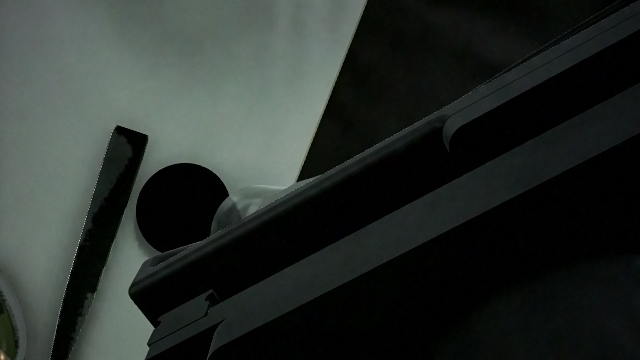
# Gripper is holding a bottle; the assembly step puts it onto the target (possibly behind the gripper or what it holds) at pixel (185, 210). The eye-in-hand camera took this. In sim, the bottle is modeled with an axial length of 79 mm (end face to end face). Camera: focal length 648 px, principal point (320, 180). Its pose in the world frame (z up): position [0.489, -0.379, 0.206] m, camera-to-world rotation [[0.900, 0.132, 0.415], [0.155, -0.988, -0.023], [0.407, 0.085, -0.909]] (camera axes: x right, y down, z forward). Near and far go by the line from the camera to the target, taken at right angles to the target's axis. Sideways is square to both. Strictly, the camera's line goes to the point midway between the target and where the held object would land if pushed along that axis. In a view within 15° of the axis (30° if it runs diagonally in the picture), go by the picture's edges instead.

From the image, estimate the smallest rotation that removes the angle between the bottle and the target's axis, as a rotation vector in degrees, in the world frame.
[4, -4, 0]
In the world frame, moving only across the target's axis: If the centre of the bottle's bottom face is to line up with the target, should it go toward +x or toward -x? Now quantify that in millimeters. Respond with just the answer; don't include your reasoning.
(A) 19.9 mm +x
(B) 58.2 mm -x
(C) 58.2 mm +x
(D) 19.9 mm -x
D
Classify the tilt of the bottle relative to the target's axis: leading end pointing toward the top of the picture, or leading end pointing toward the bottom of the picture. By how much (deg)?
5° down
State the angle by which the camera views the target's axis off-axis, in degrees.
14
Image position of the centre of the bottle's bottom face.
(257, 233)
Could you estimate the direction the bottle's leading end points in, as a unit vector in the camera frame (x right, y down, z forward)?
[-0.48, -0.03, 0.88]
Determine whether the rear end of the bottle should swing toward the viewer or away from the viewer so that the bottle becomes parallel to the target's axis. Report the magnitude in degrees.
2° toward
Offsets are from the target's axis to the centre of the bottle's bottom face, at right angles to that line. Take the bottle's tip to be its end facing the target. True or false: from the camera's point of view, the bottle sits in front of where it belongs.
False
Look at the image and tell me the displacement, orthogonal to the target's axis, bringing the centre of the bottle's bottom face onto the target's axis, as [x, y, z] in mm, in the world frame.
[-19.9, 2.8, 0.0]
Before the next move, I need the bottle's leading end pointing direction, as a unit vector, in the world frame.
[-0.07, -0.07, -1.00]
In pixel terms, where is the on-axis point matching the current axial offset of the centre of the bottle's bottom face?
(199, 218)
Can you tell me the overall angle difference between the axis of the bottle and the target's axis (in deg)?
6
